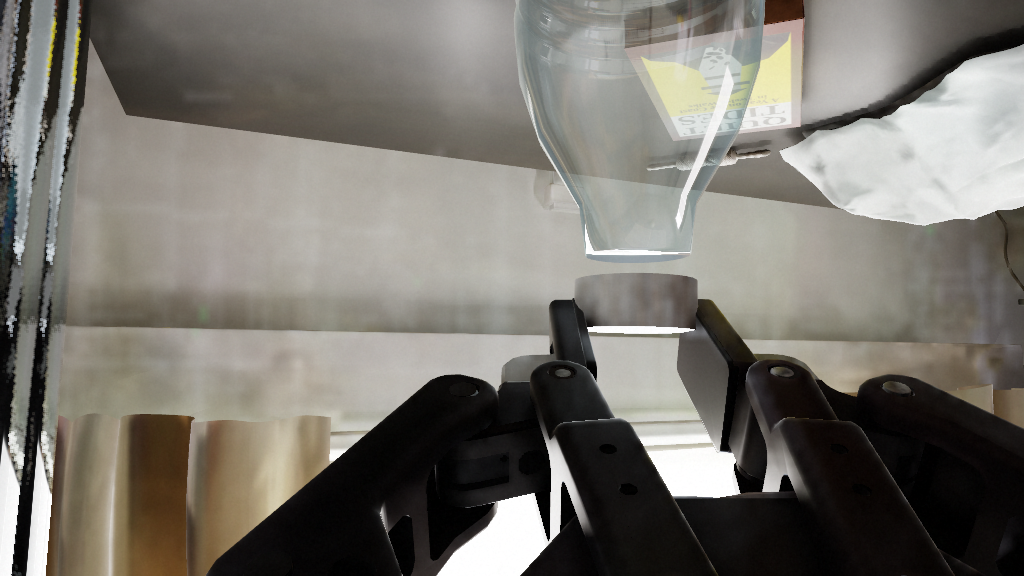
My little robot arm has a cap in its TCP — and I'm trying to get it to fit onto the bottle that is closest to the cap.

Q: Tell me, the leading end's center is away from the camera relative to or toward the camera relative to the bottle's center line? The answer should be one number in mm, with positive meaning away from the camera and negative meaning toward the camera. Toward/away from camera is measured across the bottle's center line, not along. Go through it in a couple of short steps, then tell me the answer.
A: Leading end at [635, 281], bottle at [637, 255]
Gap along the axis ≈ 5.8 mm
Pushed straight on, it lands at [634, 258]
Its miss has a component of 2.5 px away from the camera
Scale that way ≈ 0.65 px/mm
Offset = 2.5 / 0.65 = 3.8 mm
Final answer: 3.8
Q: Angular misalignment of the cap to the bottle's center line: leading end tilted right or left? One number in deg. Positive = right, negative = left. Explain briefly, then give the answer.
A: Leading end at [635, 281]
10 mm back along its center line: [634, 321]
If it were straight, that would be at [635, 322]
The difference has a component of 0.6 px left
At about 4.17 px/mm, that's 0.6 / 4.17 = 0.1 mm
Its tail end leans asin(0.1 / 10) = 1° that way, so its leading end points right
Final answer: 1
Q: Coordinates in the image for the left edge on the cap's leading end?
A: [574, 281]
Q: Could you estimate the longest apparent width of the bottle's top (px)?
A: 107 px
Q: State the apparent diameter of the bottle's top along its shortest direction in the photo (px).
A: 17 px
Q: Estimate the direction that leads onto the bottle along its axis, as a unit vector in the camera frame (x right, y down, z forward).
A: [0.01, -0.99, 0.11]
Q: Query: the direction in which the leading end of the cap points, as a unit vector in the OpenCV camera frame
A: [0.02, -0.99, 0.12]
